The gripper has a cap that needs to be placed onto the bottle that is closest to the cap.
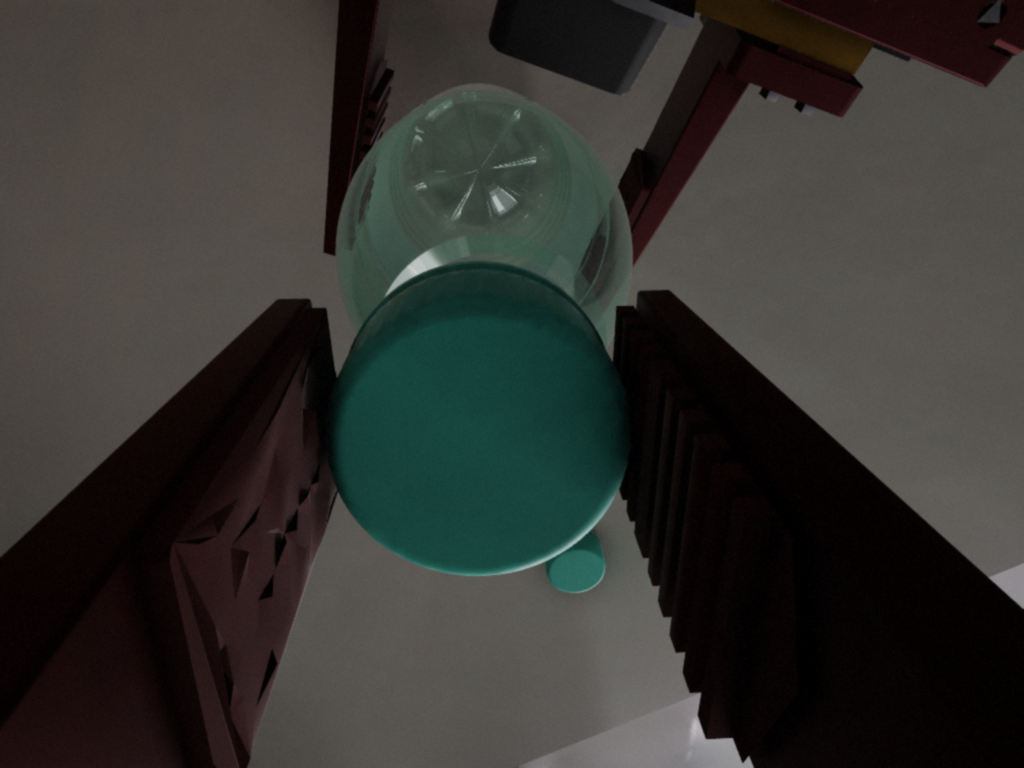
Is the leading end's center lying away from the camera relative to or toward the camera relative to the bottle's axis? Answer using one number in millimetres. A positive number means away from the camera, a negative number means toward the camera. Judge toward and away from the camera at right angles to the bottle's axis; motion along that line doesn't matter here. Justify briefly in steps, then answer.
Leading end at x=479, y=392, bottle at x=491, y=351
Gap along the axis ≈ 12.4 mm
Pushed straight on, it lands at x=478, y=353
Its miss has a component of 1.8 px away from the camera
Scale that way ≈ 6.41 px/mm
Offset = 1.8 / 6.41 = 0.3 mm
=> 0.3

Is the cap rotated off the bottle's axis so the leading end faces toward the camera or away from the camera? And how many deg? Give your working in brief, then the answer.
Leading end at x=479, y=392
10 mm back along its center line: x=479, y=423
If it were straight, that would be at x=479, y=431
The difference has a component of 7.4 px toward the camera
At about 7.74 px/mm, that's 7.4 / 7.74 = 1.0 mm
Its back end leans asin(1.0 / 10) = 6° that way, so its leading end points away from the camera
=> 6 degrees away
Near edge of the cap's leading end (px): x=473, y=261
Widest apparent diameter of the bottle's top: 234 px
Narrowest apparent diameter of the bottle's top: 215 px
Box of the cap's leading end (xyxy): [347, 261, 608, 505]
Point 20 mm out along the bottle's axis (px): x=495, y=417
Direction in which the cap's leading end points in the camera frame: [-0.06, -0.34, 0.94]
